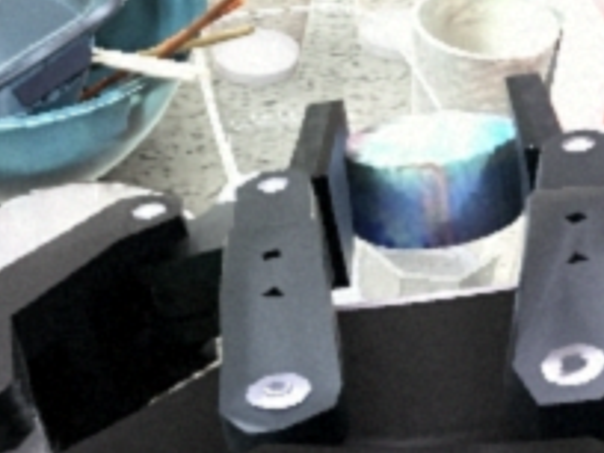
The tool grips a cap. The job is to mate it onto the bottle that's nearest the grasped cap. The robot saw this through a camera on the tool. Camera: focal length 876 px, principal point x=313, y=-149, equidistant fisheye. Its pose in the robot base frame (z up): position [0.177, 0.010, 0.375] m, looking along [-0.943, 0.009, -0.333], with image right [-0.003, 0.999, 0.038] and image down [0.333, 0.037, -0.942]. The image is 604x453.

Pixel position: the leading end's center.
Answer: x=437, y=213
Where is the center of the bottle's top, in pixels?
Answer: x=431, y=231
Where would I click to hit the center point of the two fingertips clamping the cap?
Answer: x=430, y=135
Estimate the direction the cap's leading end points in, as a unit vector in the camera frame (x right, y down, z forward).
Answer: [0.14, 0.99, -0.04]
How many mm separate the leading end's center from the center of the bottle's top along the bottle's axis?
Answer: 8.2 mm
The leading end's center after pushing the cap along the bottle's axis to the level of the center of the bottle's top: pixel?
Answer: x=432, y=243
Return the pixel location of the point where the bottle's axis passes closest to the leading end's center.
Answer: x=436, y=201
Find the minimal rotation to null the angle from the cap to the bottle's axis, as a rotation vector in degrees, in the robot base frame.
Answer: [-10, 22, 0]
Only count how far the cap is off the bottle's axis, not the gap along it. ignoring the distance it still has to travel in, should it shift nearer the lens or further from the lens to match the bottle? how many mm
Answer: further from the lens, 3.4 mm
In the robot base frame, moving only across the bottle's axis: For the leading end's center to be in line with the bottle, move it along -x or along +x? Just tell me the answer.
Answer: -x
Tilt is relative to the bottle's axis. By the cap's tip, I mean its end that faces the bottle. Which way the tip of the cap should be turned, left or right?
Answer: It should be turned to the left.
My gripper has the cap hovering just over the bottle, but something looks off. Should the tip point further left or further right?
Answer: Further left.
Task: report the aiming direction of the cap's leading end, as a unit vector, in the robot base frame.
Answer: [0.37, 0.17, -0.91]
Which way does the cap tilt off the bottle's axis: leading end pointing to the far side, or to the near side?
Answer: Near side
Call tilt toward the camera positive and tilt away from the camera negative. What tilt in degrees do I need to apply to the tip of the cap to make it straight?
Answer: -20°
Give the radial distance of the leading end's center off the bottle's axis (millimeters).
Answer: 3.4 mm
